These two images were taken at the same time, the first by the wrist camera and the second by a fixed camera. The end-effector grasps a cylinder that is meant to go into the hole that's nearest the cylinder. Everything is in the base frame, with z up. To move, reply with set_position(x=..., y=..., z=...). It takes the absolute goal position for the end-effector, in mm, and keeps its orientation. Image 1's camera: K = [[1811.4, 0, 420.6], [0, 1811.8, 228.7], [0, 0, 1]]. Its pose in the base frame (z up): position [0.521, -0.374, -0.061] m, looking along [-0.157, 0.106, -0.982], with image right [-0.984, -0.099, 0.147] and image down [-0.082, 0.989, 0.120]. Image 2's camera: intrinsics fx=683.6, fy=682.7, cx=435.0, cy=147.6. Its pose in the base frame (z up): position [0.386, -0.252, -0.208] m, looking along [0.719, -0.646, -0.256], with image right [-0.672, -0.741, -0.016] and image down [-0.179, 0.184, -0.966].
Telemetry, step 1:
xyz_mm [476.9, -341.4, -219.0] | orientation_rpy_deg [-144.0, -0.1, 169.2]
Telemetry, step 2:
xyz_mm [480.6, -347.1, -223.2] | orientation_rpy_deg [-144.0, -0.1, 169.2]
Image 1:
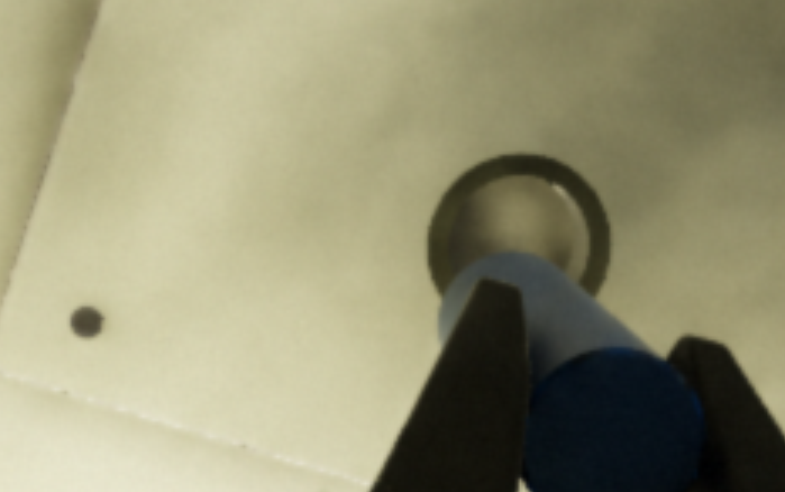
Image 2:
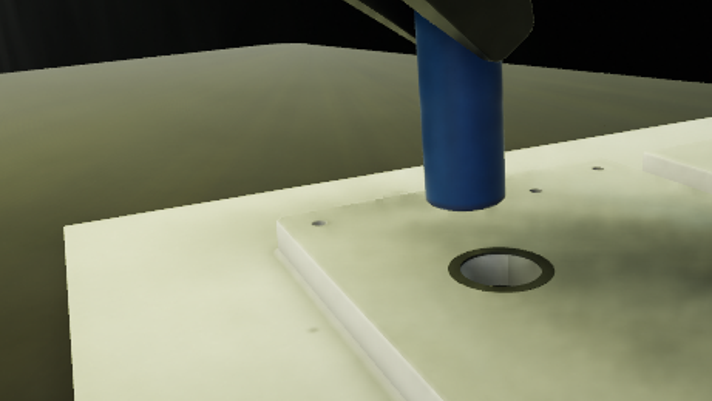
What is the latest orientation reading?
[-144.0, -0.1, 169.2]

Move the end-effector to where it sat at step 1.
set_position(x=476.9, y=-341.4, z=-219.0)
